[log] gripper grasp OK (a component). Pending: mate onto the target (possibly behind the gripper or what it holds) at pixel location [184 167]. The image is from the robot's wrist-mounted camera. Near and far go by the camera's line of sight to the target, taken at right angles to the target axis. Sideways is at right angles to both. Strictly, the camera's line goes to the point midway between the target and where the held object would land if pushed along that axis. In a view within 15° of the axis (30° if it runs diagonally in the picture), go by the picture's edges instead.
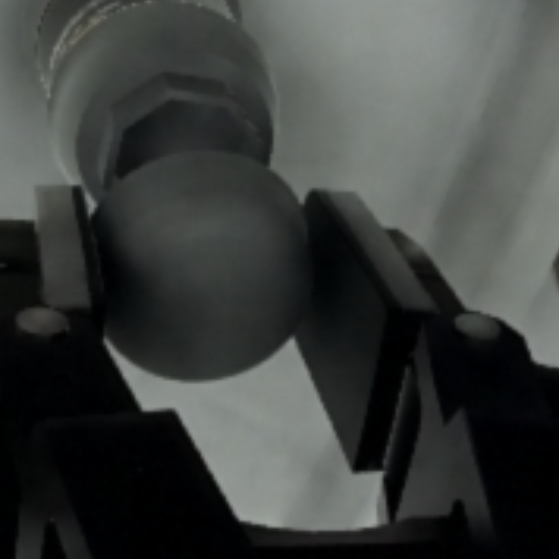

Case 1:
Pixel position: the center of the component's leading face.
[195, 253]
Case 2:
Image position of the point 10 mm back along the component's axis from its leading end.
[206, 295]
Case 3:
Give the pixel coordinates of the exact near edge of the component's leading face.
[159, 158]
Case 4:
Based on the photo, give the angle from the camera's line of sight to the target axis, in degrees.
24.5°
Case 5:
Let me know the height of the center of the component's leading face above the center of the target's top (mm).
22 mm
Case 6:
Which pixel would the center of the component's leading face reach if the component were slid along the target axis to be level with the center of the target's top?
[172, 188]
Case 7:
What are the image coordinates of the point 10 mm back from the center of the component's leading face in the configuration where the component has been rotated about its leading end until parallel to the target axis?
[207, 288]
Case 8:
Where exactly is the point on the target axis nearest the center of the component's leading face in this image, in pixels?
[208, 230]
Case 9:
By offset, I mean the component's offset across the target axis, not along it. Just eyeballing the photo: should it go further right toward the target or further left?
It should go further right.
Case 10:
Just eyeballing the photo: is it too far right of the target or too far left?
It's too far left.
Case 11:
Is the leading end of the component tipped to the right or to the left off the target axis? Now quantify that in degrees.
Right, 2.4°
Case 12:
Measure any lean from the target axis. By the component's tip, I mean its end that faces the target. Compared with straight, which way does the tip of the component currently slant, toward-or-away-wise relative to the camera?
Toward the camera
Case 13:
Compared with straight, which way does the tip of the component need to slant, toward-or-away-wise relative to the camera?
Away from the camera
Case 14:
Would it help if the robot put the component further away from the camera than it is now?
No
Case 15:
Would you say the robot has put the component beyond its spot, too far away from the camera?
Yes
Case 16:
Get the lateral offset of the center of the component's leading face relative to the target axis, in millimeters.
4 mm
